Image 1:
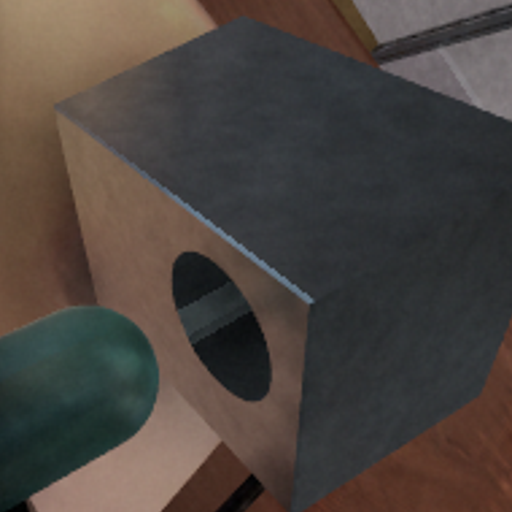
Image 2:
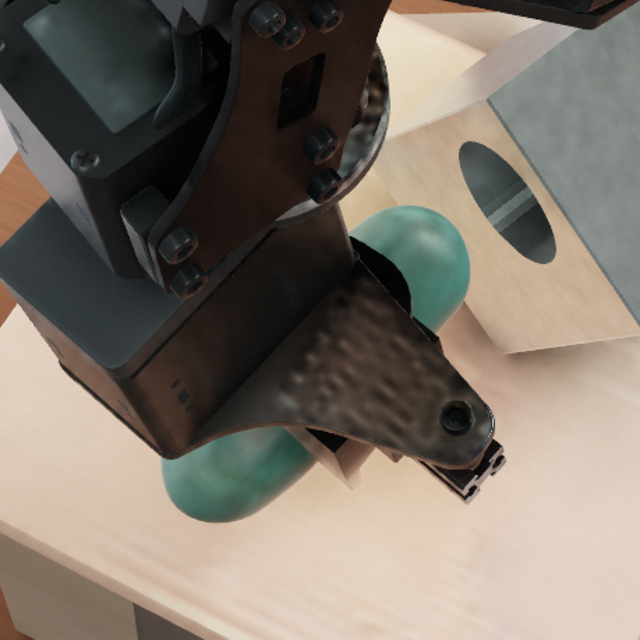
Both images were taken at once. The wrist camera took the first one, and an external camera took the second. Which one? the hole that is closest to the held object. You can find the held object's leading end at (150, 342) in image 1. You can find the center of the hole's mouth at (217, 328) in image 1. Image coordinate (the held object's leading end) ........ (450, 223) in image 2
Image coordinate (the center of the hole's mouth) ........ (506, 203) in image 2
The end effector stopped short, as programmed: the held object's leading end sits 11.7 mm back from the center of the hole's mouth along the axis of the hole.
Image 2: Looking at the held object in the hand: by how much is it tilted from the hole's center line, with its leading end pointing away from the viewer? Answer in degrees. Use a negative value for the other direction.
-10
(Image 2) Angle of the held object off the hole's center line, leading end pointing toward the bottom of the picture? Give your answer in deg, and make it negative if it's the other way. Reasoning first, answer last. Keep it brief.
Leading end at (450, 223)
50 mm back along its center line: (272, 407)
If it were straight, that would be at (254, 375)
The difference has a component of 36.4 px toward the bottom of the picture
At about 5.29 px/mm, that's 36.4 / 5.29 = 6.9 mm
Its tail end leans asin(6.9 / 50) = 8° that way, so its leading end points toward the top of the picture
Answer: -8
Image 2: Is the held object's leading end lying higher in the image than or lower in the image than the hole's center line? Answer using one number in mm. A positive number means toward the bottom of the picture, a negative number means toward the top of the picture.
-3.7
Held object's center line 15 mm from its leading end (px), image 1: (66, 388)
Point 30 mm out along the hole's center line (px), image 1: (58, 418)
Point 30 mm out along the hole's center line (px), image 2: (393, 291)
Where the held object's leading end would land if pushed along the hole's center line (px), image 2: (493, 189)
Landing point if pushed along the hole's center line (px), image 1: (210, 308)
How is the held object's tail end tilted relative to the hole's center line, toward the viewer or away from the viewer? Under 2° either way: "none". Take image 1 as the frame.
Away
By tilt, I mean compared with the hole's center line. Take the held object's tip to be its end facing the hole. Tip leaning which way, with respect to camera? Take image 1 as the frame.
Toward the camera.
